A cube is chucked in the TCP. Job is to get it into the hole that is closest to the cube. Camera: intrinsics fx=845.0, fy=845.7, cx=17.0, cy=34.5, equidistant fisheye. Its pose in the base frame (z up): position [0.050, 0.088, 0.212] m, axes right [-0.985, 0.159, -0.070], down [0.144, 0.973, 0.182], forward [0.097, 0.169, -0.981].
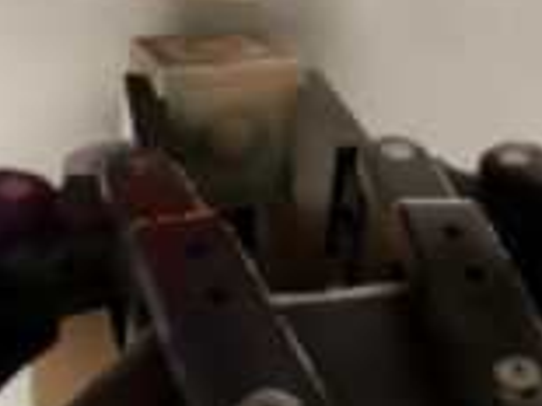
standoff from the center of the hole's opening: 6.4 mm
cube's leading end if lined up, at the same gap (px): [197, 196]
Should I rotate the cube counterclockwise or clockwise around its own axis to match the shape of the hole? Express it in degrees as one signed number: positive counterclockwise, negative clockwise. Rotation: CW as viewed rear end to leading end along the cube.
-9
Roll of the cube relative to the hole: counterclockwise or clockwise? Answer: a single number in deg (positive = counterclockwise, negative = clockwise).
9
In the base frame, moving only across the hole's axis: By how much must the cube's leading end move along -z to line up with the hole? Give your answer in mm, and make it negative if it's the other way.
-7.5
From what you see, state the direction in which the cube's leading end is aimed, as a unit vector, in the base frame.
[0.12, 0.99, -0.02]
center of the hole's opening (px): [196, 226]
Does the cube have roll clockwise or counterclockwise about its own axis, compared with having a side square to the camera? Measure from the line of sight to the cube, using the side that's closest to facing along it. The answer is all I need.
counterclockwise
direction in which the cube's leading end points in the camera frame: [0.04, 0.98, 0.19]
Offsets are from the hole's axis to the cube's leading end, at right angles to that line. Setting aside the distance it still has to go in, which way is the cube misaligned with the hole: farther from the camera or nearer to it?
Farther
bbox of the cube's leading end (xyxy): [129, 154, 300, 216]
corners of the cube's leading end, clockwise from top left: [129, 165], [253, 154], [300, 201], [158, 216]
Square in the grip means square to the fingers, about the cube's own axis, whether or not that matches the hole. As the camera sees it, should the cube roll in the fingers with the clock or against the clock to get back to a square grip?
with the clock
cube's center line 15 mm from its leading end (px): [211, 114]
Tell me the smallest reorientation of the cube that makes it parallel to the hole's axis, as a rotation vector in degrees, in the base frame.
[1, 0, 0]
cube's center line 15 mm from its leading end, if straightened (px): [211, 113]
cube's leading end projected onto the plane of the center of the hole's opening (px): [209, 211]
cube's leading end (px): [210, 182]
